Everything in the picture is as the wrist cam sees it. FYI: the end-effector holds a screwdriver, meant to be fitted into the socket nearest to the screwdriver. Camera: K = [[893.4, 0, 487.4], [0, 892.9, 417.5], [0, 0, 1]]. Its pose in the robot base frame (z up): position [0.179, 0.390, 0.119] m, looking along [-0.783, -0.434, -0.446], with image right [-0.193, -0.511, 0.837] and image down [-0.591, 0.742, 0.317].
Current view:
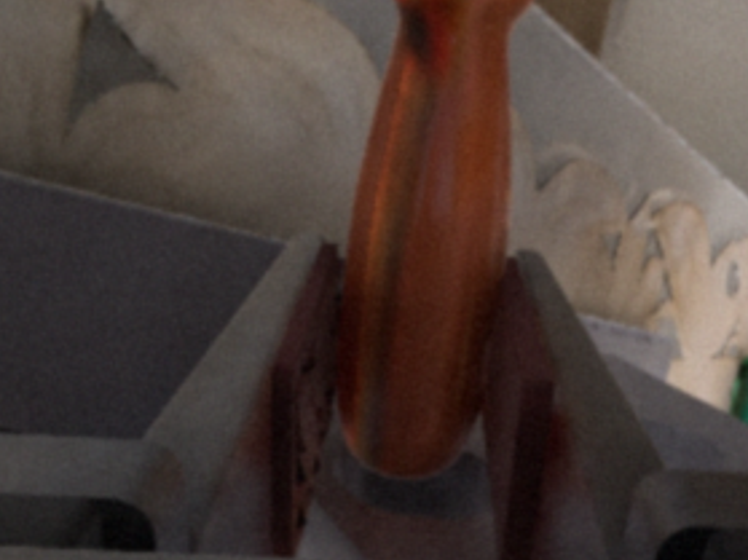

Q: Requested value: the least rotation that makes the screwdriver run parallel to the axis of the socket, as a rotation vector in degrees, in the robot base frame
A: [0, 0, -2]
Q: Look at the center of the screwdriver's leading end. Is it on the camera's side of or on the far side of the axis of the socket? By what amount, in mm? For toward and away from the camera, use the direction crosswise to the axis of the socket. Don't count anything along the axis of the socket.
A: Far side, 1.7 mm
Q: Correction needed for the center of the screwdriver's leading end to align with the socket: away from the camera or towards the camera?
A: Towards
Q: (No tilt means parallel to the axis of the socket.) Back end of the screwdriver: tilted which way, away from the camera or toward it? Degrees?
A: Toward the camera, 2.0°
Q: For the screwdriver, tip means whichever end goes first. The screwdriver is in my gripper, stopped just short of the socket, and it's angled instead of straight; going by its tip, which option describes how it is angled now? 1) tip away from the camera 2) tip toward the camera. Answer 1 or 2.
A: 1
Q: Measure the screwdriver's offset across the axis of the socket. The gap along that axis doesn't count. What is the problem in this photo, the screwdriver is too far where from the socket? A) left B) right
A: A
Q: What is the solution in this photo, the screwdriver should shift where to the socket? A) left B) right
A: B
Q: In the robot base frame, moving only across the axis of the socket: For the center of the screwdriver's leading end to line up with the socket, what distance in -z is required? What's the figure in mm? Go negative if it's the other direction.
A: -3.6
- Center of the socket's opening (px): (423, 476)
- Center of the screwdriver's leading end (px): (401, 466)
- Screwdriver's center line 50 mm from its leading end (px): (448, 82)
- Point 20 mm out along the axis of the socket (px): (443, 336)
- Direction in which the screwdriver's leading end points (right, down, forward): [-0.15, 0.91, 0.39]
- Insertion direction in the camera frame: [-0.16, 0.92, 0.36]
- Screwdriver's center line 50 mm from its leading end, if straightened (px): (452, 83)
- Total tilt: 2.1°
